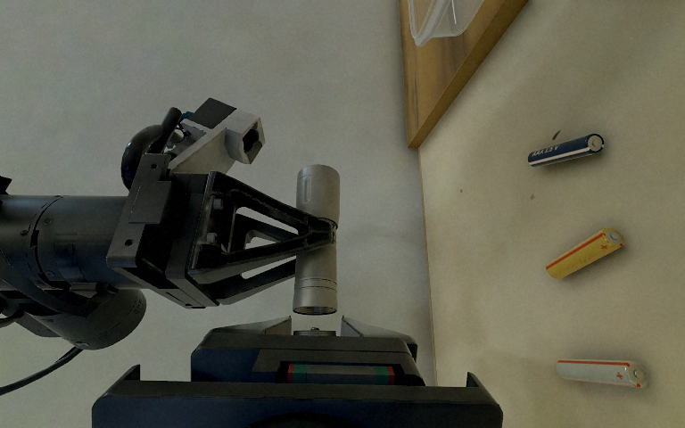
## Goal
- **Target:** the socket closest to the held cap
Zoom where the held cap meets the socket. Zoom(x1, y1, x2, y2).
zoom(260, 260, 360, 360)
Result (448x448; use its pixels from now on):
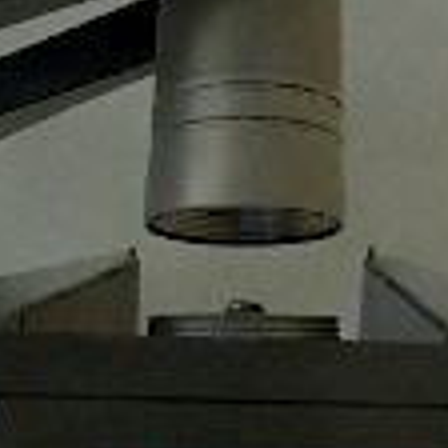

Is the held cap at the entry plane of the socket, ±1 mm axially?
No

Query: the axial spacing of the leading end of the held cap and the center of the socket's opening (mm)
10.0

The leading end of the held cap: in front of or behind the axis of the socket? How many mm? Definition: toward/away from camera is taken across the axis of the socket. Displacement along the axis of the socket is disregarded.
Can't tell exactly from this view: probably between 12.0 mm in front and 1.0 mm in front. I'd look again from closer, or from another side.

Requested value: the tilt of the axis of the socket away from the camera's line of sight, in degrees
78.5

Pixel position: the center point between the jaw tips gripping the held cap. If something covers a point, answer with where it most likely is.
(249, 303)

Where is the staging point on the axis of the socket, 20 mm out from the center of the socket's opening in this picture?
(240, 393)

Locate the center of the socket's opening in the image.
(245, 227)

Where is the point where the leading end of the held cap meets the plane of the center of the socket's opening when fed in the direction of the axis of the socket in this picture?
(247, 216)

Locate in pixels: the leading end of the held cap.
(245, 299)

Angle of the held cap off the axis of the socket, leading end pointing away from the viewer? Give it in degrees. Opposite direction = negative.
-7.1

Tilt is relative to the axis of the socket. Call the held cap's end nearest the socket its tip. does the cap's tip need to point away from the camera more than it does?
yes
